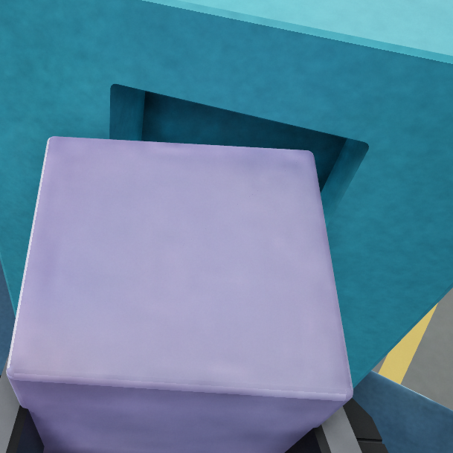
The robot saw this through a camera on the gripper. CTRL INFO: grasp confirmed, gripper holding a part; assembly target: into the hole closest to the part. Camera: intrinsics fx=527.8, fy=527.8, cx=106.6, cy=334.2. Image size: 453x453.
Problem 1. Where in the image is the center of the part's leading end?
x=166, y=224
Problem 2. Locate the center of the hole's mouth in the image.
x=211, y=205
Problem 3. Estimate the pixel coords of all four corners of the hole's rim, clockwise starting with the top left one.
x=110, y=82, x=371, y=143, x=288, y=298, x=107, y=246
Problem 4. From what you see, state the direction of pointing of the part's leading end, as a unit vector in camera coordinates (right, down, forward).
[0.07, -0.89, 0.45]
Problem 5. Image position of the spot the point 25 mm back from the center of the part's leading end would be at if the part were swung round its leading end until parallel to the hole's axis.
x=132, y=308
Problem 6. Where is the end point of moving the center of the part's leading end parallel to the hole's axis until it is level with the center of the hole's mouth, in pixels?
x=177, y=198
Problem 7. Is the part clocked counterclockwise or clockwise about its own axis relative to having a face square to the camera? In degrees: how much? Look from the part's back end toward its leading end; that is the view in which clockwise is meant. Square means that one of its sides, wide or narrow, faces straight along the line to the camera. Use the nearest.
4° clockwise
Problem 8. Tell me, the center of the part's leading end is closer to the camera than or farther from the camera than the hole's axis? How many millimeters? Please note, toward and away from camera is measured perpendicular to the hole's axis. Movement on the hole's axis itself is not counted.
1.4 mm farther
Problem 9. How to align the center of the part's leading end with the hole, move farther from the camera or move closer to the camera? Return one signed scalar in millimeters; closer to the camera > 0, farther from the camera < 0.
1.4
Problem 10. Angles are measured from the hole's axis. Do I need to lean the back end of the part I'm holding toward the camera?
Yes.
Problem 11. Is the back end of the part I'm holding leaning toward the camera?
No.
